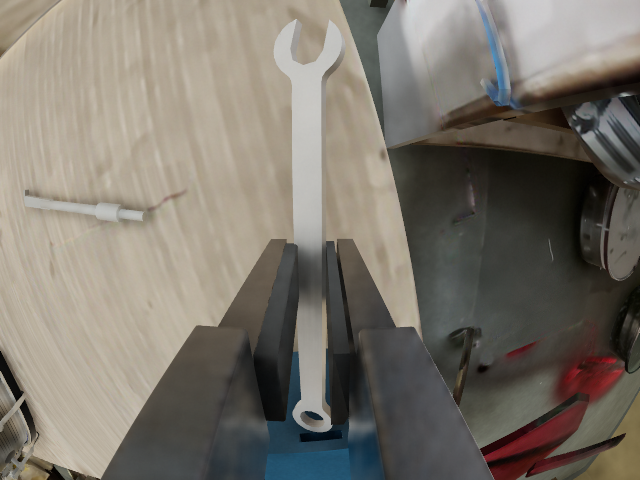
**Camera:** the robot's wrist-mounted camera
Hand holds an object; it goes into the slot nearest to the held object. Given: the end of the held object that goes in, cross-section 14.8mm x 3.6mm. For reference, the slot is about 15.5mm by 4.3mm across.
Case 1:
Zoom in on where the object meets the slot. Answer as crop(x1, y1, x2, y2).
crop(230, 300, 400, 470)
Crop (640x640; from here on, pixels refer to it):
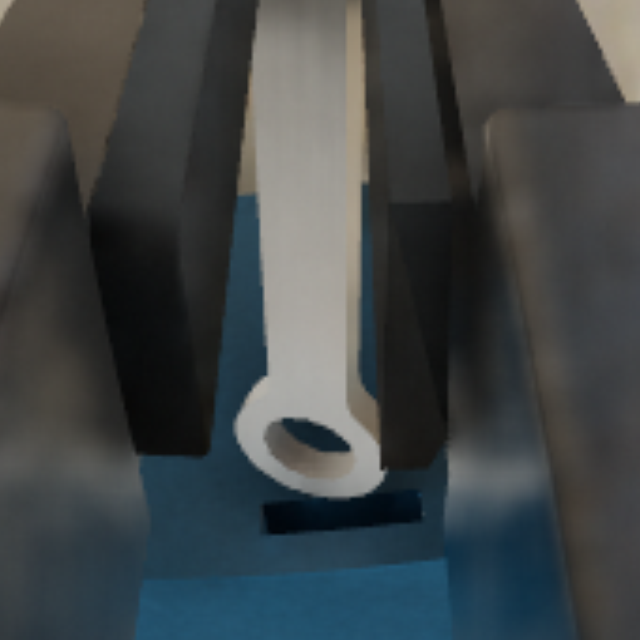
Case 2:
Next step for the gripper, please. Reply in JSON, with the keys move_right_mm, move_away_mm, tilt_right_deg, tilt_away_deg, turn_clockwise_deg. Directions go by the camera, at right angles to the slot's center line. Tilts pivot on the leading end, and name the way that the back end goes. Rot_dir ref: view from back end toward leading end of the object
{"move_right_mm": 1.6, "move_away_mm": -3.6, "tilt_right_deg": -5, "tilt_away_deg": 4, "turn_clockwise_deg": -21}
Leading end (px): [317, 481]
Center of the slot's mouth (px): [340, 513]
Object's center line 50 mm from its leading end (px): [303, 60]
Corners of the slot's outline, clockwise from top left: [260, 503], [418, 488], [423, 521], [260, 535]
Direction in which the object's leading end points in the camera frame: [0.01, 0.96, 0.27]
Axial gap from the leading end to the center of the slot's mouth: 1.4 mm
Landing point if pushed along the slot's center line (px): [318, 489]
